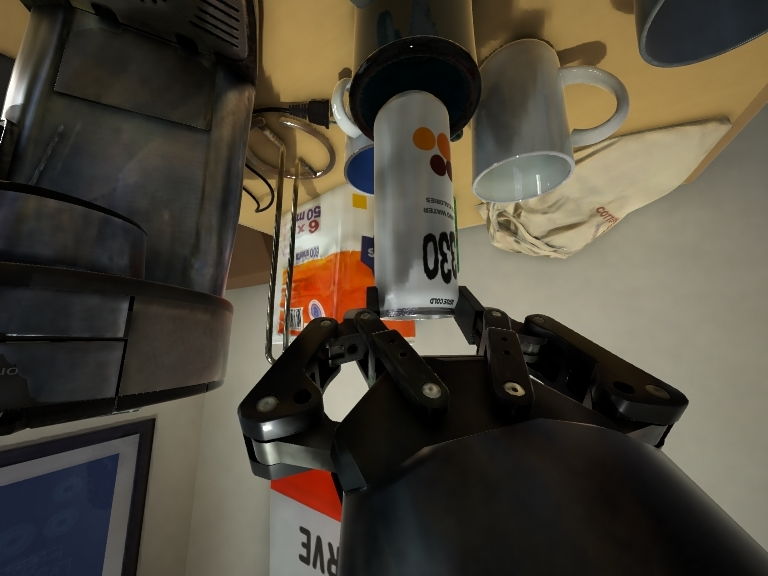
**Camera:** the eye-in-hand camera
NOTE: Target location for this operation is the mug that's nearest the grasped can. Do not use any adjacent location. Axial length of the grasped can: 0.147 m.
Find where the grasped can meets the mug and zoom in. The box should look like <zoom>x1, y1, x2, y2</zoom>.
<zoom>160, 0, 590, 430</zoom>
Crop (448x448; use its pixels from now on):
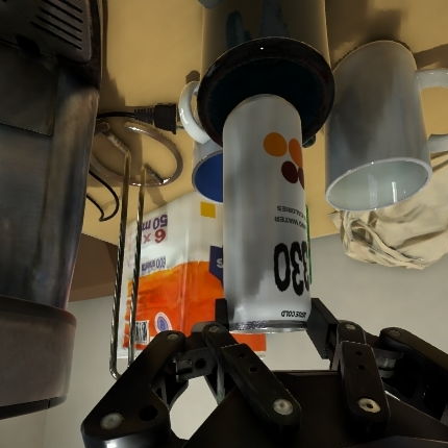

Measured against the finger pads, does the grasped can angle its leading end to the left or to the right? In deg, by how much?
Left, 1°

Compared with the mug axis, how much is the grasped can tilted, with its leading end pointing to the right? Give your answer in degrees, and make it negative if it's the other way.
-2

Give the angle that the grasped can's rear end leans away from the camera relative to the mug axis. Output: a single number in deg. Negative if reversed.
0

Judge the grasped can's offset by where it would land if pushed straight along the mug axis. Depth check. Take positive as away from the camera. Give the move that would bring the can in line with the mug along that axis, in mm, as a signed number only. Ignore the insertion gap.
+15.1

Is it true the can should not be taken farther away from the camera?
No

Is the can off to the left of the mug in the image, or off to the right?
It's off to the left.

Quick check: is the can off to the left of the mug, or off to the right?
It's off to the left.

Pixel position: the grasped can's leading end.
(261, 122)

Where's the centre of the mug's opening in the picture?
(263, 113)

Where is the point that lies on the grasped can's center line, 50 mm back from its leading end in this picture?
(264, 186)

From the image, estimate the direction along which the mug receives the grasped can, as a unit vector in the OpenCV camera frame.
[0.01, -0.99, 0.17]

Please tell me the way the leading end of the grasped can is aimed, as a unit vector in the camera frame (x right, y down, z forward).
[-0.03, -0.98, 0.18]

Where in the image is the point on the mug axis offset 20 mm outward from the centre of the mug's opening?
(263, 136)

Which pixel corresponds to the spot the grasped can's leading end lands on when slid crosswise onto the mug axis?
(263, 137)

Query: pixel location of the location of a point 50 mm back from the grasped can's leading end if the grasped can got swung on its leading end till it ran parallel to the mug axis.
(261, 187)
